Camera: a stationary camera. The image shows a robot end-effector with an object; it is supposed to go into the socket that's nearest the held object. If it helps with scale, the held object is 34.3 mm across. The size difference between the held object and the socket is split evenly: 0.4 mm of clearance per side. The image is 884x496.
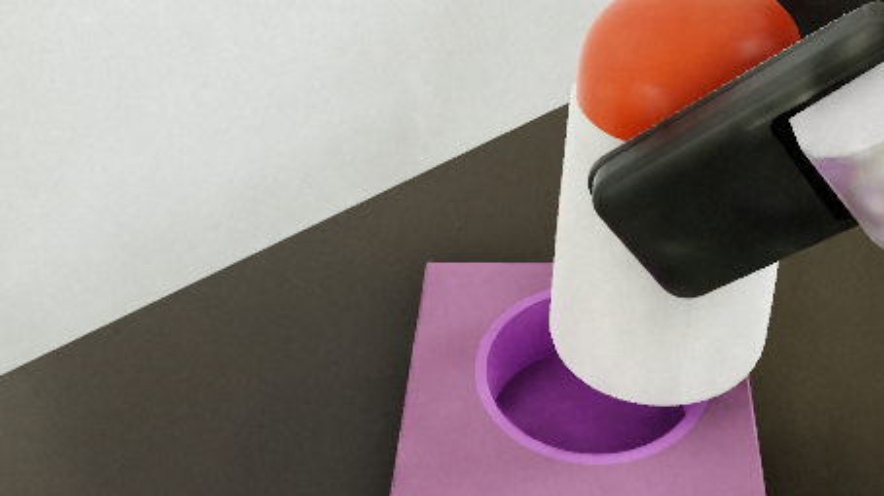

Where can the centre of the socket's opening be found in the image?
(591, 367)
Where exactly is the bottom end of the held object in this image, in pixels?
(653, 333)
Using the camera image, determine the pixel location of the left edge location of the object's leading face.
(551, 324)
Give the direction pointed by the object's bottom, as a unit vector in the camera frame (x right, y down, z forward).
[0.09, 0.69, 0.72]
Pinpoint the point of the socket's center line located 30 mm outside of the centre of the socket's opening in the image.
(599, 234)
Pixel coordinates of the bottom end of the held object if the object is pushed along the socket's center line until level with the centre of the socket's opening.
(652, 346)
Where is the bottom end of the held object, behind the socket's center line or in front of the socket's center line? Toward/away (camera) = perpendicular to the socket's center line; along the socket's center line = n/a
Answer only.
behind
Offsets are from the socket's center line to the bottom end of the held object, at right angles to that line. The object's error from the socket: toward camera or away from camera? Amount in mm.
Away from camera, 5.7 mm.
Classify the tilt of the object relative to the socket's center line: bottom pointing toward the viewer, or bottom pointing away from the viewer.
toward
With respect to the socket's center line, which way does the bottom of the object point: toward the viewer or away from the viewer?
toward
